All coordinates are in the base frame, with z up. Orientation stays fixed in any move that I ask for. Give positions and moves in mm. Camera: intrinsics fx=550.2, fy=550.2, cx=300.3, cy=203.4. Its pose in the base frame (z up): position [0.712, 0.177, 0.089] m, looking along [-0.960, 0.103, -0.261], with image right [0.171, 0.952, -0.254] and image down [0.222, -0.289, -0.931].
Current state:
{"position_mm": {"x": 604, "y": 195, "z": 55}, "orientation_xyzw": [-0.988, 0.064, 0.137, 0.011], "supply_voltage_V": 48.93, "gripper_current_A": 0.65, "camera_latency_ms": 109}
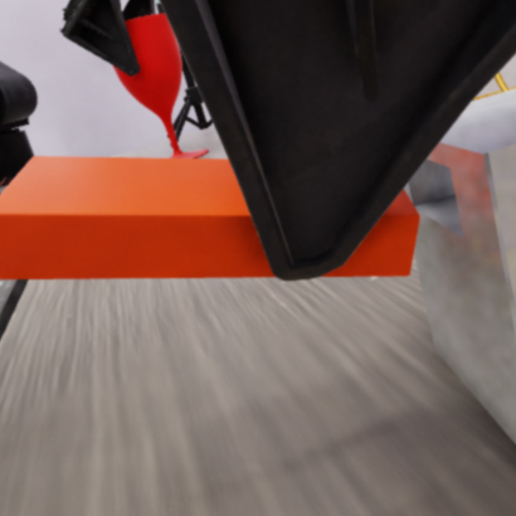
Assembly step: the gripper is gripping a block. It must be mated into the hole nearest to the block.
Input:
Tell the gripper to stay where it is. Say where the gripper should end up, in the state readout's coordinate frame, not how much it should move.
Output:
{"x": 604, "y": 195, "z": 55}
